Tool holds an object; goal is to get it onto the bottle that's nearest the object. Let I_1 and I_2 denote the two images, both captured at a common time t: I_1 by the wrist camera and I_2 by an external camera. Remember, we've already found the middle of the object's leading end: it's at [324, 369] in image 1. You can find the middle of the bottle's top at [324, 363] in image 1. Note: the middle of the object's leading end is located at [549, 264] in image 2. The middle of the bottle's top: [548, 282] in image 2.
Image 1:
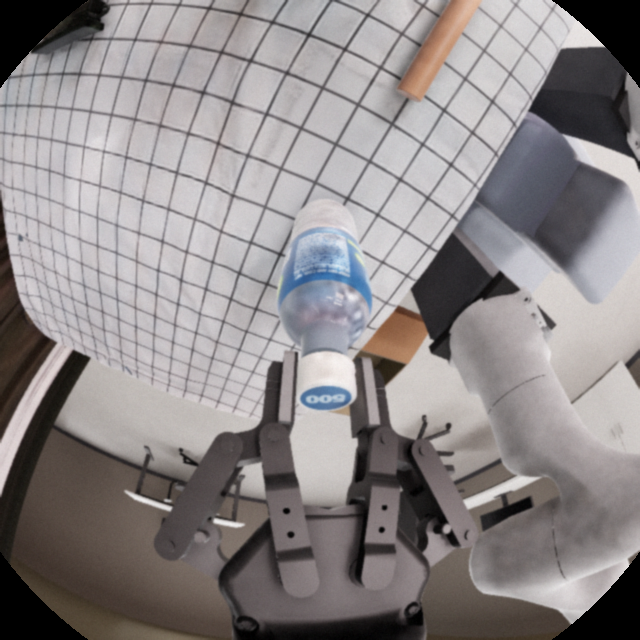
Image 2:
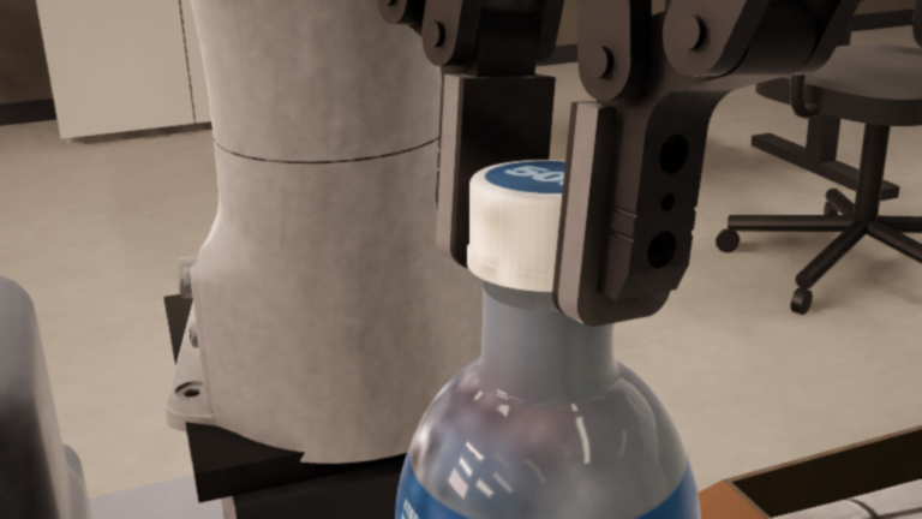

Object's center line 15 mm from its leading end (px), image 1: [325, 395]
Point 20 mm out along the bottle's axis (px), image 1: [324, 395]
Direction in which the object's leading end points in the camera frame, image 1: [-0.03, -0.71, 0.70]
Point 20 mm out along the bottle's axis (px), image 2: [548, 183]
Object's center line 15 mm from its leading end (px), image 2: [551, 187]
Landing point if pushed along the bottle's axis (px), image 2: [549, 282]
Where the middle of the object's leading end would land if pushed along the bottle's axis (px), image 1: [324, 364]

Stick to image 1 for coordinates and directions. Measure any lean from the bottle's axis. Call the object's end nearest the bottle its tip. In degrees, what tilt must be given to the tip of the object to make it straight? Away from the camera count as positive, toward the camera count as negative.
+4.1°

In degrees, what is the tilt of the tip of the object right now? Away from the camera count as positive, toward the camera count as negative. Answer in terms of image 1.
-4.1°

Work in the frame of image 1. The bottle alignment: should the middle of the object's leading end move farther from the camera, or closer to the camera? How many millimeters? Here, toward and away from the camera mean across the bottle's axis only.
0 mm

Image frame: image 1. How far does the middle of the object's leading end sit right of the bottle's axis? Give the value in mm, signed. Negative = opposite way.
0
